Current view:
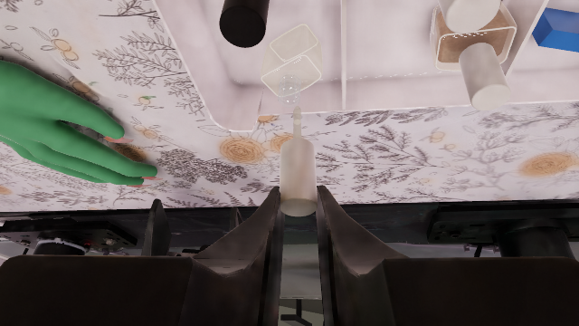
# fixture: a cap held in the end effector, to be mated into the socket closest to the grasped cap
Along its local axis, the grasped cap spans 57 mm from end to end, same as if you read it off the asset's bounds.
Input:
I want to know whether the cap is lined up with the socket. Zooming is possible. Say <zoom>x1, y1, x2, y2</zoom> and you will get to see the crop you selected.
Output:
<zoom>260, 90, 360, 190</zoom>
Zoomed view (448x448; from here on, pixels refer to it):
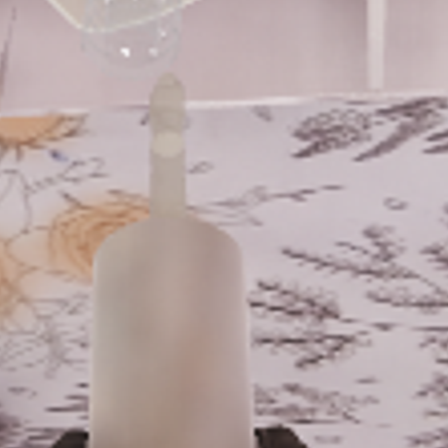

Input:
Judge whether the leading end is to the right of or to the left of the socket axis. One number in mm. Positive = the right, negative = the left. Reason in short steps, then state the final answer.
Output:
Leading end at (166, 79), socket at (130, 49)
Gap along the axis ≈ 4.6 mm
Pushed straight in, it lands at (168, 49)
Its miss has a component of 38.6 px to the right
Scale that way ≈ 8.77 px/mm
Offset = 38.6 / 8.77 = 4.4 mm
=> 4.4

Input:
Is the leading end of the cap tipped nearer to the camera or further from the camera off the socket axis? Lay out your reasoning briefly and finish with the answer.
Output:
If it were straight, the cap would be seen about 47° from end-on
It's seen about 44° from end-on
Its tail end leans 47 - 44 = 3° nearer to the camera, so its leading end points further from the camera
=> further

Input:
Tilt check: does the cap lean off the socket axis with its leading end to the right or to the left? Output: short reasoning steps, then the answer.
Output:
Leading end at (166, 79)
30 mm back along its center line: (169, 288)
If it were straight, that would be at (151, 299)
The difference has a component of 16.4 px to the right
At about 9.94 px/mm, that's 16.4 / 9.94 = 1.6 mm
Its tail end leans asin(1.6 / 30) = 3° that way, so its leading end points to the left
=> left
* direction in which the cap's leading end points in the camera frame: [0.00, -0.80, 0.60]
